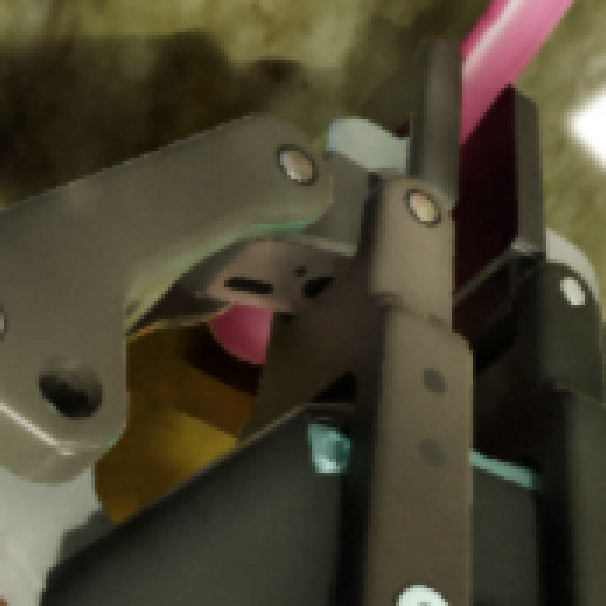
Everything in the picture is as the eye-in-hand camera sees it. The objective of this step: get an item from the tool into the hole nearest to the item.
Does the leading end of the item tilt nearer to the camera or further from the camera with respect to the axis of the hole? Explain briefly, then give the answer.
If it were straight, the item would be seen about 54° from end-on
It's seen about 67° from end-on
Its back end leans 67 - 54 = 13° further from the camera, so its leading end points nearer to the camera
So: nearer
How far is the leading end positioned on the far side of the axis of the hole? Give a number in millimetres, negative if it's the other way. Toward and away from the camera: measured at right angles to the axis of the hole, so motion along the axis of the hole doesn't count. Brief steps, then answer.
Leading end at (233, 354), hole at (225, 362)
Gap along the axis ≈ 2.3 mm
Pushed straight in, it lands at (226, 362)
Its miss has a component of 1.2 px further from the camera
Scale that way ≈ 3.29 px/mm
Offset = 1.2 / 3.29 = 0.4 mm
So: 0.4
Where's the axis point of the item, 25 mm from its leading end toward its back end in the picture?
(318, 252)
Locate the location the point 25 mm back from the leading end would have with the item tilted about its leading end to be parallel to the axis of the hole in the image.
(308, 262)
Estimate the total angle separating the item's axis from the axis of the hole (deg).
13
